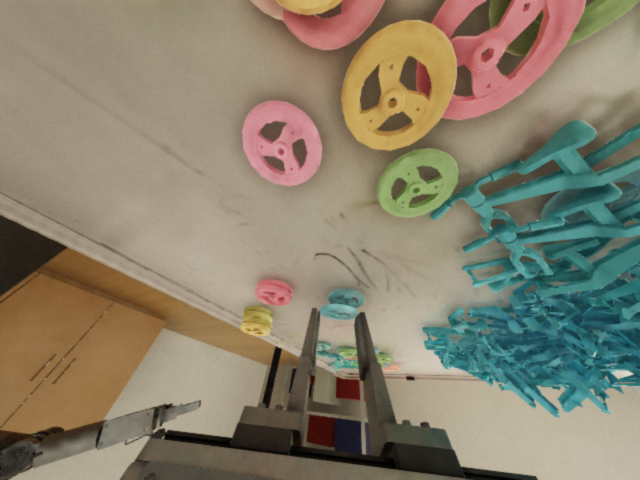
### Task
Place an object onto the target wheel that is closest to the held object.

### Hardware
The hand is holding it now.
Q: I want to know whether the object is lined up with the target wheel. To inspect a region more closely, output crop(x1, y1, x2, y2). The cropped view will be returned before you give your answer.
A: crop(300, 260, 400, 360)
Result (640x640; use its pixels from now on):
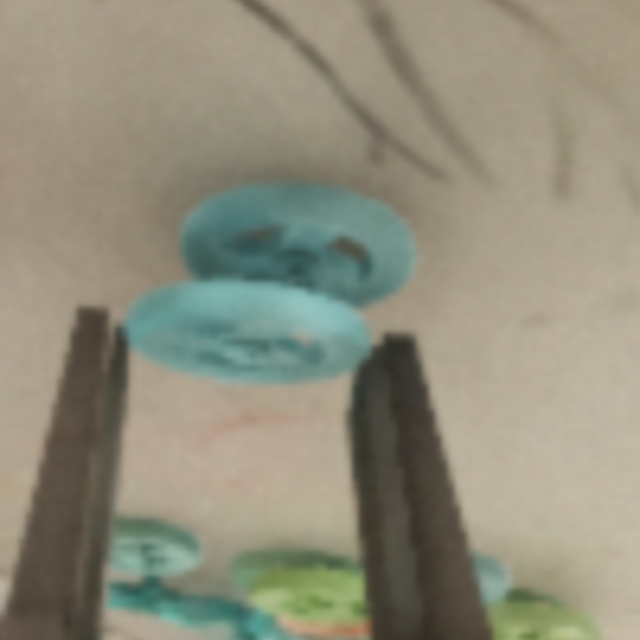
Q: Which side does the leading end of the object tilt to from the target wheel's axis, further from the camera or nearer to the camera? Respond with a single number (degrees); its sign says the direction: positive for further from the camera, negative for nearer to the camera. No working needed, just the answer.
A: -6
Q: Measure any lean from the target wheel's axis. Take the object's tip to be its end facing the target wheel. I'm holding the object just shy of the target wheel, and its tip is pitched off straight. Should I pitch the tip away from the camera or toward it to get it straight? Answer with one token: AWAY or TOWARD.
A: AWAY
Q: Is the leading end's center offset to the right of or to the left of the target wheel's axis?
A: left
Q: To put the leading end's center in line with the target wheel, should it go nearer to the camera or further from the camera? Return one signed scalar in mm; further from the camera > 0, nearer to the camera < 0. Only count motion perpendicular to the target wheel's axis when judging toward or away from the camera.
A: -0.2
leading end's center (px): (246, 315)
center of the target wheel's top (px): (295, 270)
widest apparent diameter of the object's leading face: 240 px
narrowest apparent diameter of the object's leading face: 76 px
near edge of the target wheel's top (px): (298, 212)
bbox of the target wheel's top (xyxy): [180, 212, 413, 319]
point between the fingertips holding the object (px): (240, 370)
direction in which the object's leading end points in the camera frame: [0.09, -0.79, 0.61]
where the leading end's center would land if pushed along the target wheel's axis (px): (248, 267)
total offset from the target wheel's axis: 6.1 mm
